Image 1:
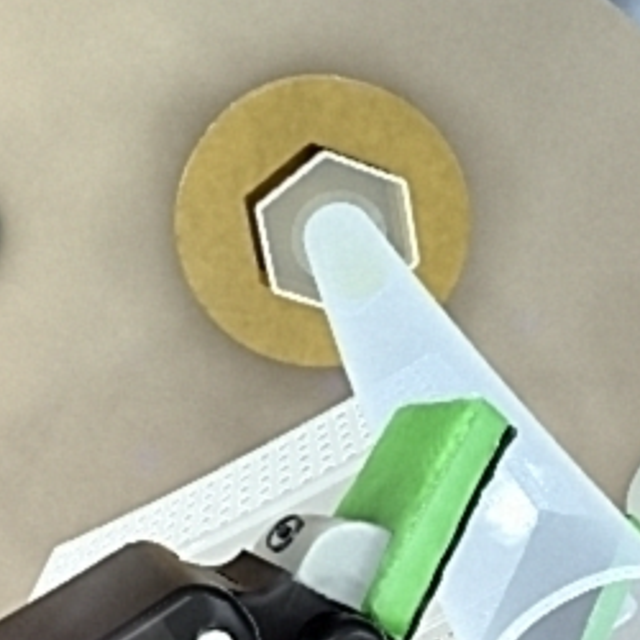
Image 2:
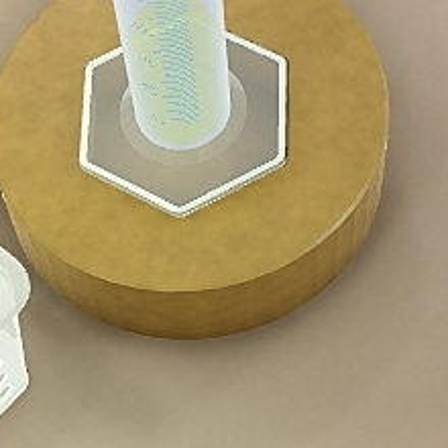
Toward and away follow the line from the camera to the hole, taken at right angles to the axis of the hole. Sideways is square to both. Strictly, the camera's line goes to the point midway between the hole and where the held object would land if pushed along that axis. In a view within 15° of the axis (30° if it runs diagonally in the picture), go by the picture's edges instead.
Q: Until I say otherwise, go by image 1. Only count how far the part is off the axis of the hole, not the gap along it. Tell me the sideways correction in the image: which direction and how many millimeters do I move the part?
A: Left, 3.9 mm
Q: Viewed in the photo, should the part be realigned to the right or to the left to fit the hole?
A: Left
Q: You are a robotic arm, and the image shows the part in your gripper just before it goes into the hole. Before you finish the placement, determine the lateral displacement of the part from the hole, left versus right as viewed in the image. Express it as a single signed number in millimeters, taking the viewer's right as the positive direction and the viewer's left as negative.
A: +3.9 mm
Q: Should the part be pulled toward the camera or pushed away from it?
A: pulled
